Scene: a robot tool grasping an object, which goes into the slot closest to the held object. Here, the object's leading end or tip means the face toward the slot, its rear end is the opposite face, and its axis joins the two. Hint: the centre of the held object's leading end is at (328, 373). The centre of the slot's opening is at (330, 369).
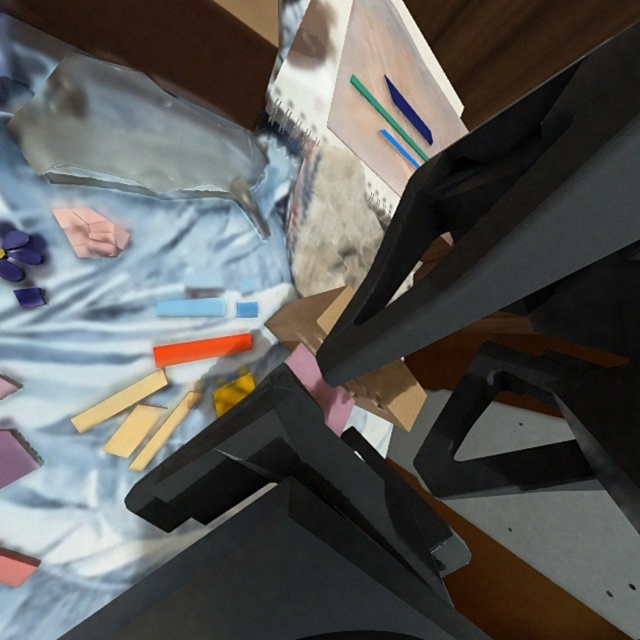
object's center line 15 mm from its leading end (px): (319, 388)
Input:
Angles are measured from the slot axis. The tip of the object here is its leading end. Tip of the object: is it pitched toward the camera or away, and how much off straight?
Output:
Away, 14°
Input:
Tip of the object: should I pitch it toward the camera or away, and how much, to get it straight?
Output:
Toward, 14°
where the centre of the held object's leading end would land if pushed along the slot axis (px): (330, 370)
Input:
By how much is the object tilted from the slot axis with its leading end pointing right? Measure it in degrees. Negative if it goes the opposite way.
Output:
-6
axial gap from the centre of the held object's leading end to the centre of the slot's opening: 3.1 mm
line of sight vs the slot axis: 75°
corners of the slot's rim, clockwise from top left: (298, 336), (303, 336), (359, 399), (353, 396)
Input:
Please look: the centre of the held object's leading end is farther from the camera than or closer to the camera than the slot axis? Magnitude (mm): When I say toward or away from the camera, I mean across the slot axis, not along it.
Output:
Unclear from this view: somewhere between 7.0 mm closer and 6.0 mm farther. I'd look again from closer, or from another side.
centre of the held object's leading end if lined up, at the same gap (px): (328, 372)
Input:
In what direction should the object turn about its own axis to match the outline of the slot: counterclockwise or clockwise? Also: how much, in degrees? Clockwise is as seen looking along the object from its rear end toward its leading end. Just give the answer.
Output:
5° clockwise
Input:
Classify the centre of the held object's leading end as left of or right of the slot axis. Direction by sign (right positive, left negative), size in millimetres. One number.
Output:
+0.3
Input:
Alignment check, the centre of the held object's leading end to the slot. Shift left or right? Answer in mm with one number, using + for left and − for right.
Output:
+0.3
